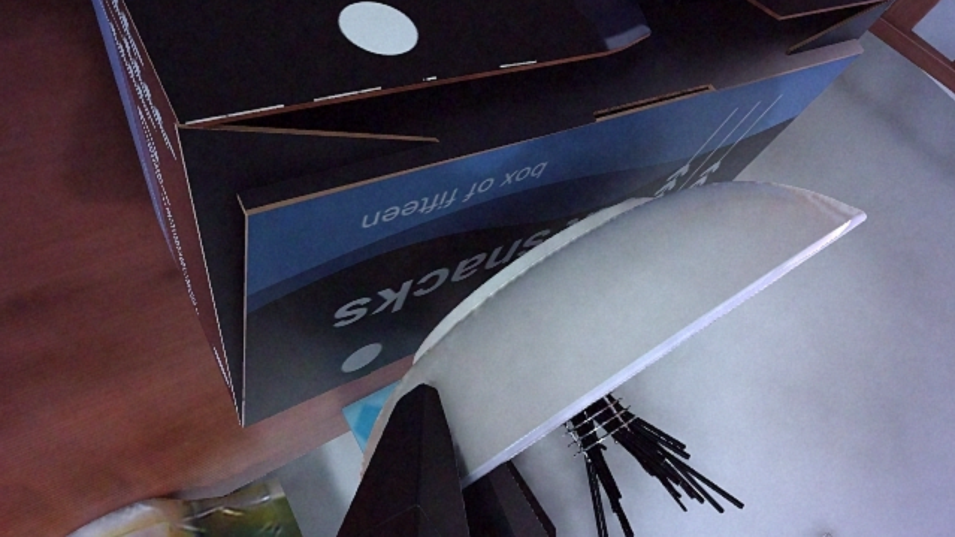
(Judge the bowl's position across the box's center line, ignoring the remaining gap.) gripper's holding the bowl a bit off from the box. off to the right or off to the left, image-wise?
to the left

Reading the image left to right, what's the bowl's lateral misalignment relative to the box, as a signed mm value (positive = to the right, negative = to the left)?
-19.8 mm

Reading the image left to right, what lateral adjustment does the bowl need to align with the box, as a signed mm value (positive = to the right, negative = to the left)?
+19.8 mm
